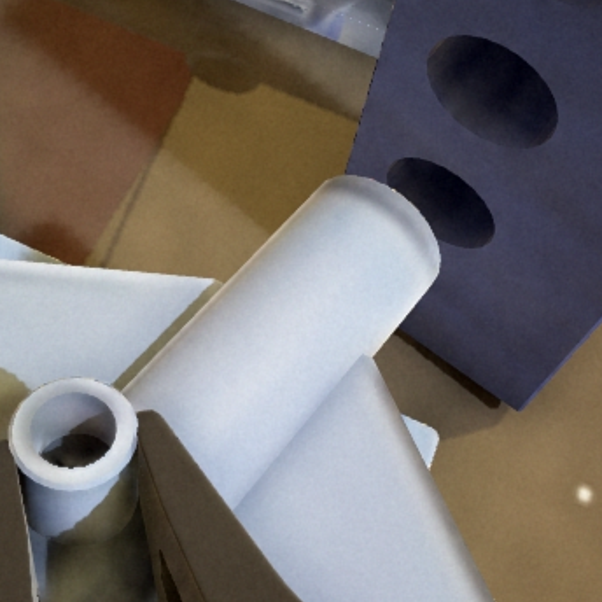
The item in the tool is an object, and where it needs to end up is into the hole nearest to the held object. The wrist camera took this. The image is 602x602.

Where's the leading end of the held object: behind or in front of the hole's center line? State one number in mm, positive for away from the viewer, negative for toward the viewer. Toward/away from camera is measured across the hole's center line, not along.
+2.0
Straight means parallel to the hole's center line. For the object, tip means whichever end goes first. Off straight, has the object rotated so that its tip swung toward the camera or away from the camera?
Away from the camera
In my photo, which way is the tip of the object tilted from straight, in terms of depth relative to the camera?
Away from the camera
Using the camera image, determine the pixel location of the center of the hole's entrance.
(490, 93)
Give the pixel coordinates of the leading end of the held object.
(375, 233)
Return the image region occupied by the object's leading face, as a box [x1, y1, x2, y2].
[314, 172, 442, 291]
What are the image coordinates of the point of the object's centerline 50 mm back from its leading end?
(180, 455)
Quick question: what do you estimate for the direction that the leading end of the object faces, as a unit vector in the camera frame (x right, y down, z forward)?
[0.62, -0.59, 0.52]
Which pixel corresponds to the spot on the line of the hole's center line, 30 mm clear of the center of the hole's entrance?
(387, 217)
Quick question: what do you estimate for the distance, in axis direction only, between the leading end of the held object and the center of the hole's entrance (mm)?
32.4 mm
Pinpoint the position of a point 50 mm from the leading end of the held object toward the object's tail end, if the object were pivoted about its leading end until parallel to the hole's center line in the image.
(174, 478)
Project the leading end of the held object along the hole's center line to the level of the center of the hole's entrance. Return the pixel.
(486, 99)
